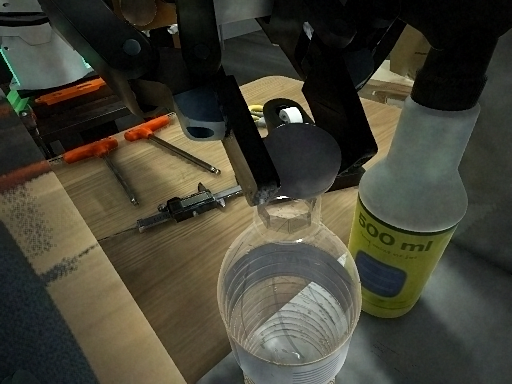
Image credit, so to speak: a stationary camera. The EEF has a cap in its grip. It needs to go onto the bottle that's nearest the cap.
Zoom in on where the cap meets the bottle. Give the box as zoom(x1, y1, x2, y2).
zoom(210, 100, 340, 230)
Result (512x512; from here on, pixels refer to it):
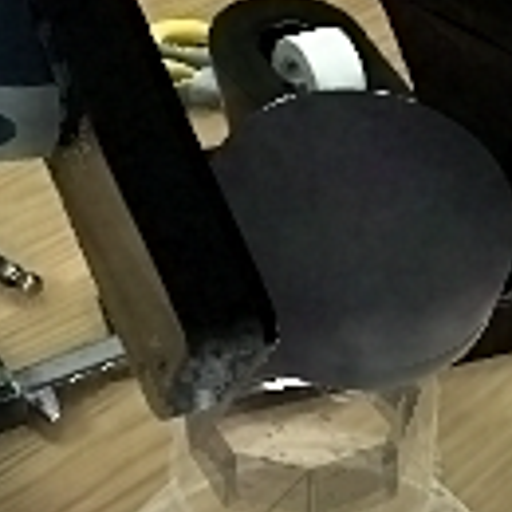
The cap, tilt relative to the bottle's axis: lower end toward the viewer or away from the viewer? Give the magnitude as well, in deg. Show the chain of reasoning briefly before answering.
If it were straight, the cap would be seen about 55° from end-on
It's seen about 38° from end-on
Its top leans 55 - 38 = 17° toward the viewer, so its lower end points away from the viewer
Final answer: away, 17 degrees
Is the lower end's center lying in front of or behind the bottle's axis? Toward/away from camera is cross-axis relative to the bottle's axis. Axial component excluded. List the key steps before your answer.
Lower end at (344, 264), bottle at (302, 396)
Gap along the axis ≈ 10.5 mm
Pushed straight on, it lands at (342, 356)
Its miss has a component of 40.0 px away from the viewer
Scale that way ≈ 7.06 px/mm
Offset = 40.0 / 7.06 = 5.7 mm
Final answer: behind
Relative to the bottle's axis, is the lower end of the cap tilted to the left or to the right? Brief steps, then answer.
Lower end at (344, 264)
10 mm back along its center line: (364, 189)
If it were straight, that would be at (346, 164)
The difference has a component of 17.8 px to the right
At about 12.41 px/mm, that's 17.8 / 12.41 = 1.4 mm
Its top leans asin(1.4 / 10) = 8° that way, so its lower end points to the left
Final answer: left
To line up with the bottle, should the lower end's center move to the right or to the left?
left
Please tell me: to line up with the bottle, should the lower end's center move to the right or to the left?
left
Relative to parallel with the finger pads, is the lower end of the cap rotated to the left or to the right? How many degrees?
left, 1 degree
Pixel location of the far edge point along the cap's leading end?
(349, 153)
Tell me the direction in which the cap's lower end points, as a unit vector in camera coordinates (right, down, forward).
[-0.04, 0.53, 0.85]
